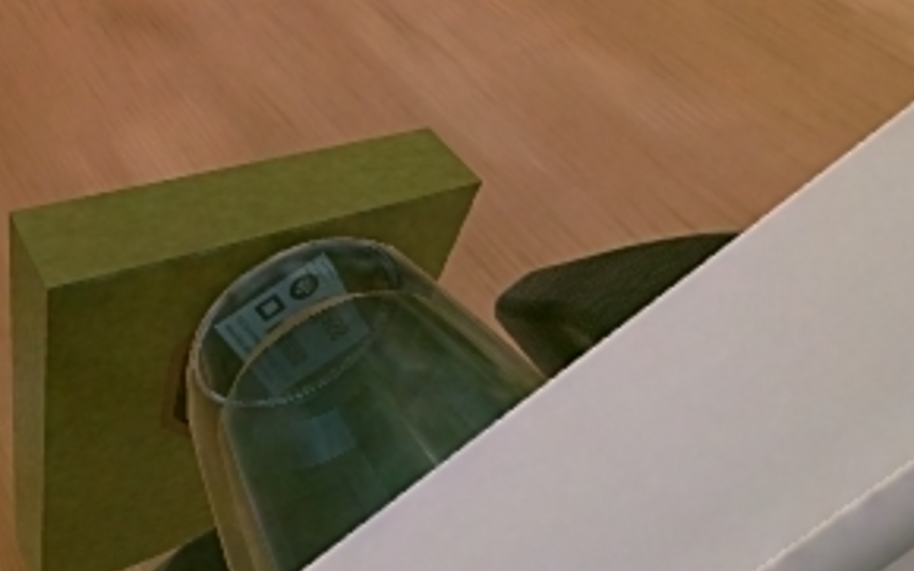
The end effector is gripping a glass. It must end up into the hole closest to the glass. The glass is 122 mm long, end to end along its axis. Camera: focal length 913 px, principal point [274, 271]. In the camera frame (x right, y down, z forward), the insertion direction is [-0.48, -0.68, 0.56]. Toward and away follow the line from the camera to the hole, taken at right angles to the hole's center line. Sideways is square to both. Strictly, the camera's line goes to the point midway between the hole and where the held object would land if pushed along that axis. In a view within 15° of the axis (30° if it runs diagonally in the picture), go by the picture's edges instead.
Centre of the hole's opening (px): [292, 349]
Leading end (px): [293, 325]
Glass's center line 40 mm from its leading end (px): [395, 478]
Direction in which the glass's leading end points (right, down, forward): [-0.44, -0.64, 0.62]
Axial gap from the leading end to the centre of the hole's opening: 4.3 mm
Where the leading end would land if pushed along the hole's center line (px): [283, 310]
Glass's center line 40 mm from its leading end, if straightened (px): [402, 481]
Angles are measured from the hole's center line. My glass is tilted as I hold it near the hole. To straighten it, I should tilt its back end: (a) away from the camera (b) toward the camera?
a
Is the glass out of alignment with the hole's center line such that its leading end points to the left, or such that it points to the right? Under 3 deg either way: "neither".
neither
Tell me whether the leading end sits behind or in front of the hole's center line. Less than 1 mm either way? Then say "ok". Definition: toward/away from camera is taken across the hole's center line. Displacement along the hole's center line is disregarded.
In front
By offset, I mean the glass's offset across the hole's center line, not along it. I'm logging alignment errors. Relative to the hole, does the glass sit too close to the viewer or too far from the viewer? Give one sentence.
It sits too close to the viewer.
